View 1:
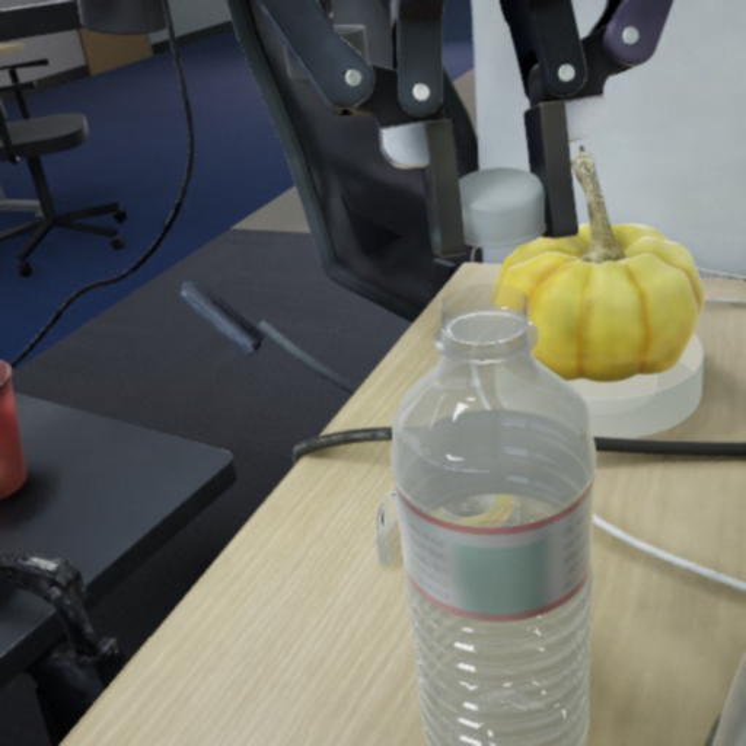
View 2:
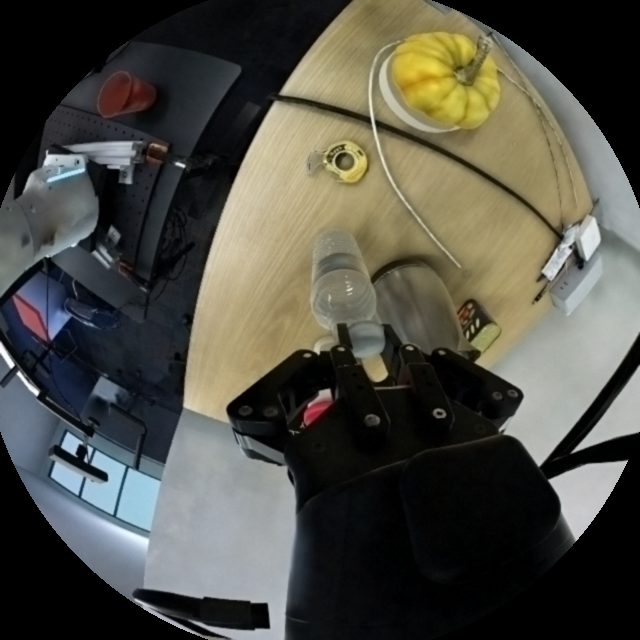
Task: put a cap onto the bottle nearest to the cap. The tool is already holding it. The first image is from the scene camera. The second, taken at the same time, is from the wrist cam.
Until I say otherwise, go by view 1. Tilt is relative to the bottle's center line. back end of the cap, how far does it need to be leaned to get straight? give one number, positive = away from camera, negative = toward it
+9°
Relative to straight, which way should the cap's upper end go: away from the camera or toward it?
Its upper end should go away from the camera.
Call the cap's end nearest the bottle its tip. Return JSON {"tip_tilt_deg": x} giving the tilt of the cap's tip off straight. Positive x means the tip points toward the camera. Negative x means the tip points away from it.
{"tip_tilt_deg": -9}
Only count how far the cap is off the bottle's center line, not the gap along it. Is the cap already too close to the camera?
No
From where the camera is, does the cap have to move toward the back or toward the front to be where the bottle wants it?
front
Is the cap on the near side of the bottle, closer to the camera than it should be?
No
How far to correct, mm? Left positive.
5.2 mm
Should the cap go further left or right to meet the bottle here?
left
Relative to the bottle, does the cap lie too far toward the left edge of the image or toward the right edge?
It lies too far toward the right edge.
